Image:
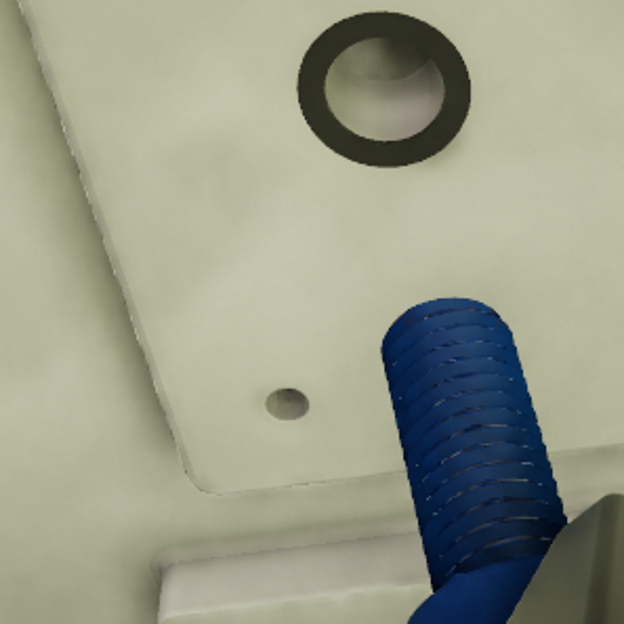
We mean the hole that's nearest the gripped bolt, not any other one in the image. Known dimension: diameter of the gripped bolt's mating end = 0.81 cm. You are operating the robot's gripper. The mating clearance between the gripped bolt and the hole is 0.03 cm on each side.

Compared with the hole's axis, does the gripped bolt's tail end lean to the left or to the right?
right
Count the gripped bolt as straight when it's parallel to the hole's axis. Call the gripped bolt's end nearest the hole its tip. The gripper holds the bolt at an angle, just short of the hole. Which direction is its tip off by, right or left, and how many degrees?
Left, 7 degrees
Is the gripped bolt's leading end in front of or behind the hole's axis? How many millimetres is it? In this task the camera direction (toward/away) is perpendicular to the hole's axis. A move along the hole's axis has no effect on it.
1.6 mm behind
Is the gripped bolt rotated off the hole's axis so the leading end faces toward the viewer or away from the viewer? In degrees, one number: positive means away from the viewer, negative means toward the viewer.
-8
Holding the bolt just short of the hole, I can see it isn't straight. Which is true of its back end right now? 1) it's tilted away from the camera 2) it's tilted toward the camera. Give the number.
1
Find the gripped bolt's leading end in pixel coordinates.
(446,343)
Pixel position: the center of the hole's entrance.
(385,92)
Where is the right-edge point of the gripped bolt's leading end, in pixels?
(511,334)
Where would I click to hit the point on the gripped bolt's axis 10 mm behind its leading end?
(478,470)
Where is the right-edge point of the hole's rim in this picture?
(445,90)
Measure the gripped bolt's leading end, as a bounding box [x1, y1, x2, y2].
[380, 295, 511, 388]
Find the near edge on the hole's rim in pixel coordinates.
(380,37)
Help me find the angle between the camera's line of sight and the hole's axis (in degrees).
29
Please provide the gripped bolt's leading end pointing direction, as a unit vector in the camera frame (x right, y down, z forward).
[-0.25, -0.78, 0.57]
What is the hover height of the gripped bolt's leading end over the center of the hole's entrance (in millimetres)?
28.0
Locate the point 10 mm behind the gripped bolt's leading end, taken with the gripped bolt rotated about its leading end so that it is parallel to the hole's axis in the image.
(456,455)
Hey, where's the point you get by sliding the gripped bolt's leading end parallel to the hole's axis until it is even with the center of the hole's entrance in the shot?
(425,110)
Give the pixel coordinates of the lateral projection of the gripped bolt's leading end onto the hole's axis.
(397,326)
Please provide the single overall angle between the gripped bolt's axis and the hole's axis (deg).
11
